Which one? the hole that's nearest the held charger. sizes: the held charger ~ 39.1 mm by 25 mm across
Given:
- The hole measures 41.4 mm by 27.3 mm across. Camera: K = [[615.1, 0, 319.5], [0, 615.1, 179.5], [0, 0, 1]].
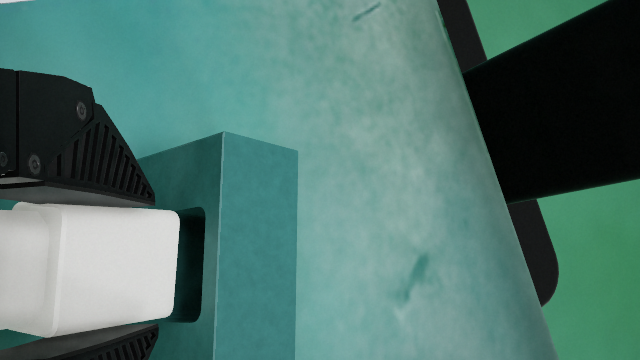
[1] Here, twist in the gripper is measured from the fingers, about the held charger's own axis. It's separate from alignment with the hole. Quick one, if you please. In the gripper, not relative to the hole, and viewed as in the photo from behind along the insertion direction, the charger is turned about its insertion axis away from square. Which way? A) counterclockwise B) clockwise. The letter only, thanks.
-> B

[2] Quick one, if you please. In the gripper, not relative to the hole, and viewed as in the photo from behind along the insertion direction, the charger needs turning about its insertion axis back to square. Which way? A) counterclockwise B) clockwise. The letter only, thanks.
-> A

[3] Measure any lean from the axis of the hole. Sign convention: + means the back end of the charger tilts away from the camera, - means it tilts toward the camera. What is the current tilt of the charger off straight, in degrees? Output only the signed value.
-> -17

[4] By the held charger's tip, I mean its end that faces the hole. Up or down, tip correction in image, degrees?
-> Down 5°

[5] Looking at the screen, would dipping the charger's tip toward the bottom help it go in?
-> Yes

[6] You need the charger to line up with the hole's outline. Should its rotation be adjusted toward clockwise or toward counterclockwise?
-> It should be adjusted toward counterclockwise.

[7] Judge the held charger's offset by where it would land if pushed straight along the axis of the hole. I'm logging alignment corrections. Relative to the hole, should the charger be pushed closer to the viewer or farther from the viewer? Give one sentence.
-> It should be pushed closer to the viewer.

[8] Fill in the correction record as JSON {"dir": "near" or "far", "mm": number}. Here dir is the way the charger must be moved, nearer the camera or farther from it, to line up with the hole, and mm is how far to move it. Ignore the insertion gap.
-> {"dir": "near", "mm": 11.0}

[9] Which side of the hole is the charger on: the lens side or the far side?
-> the far side
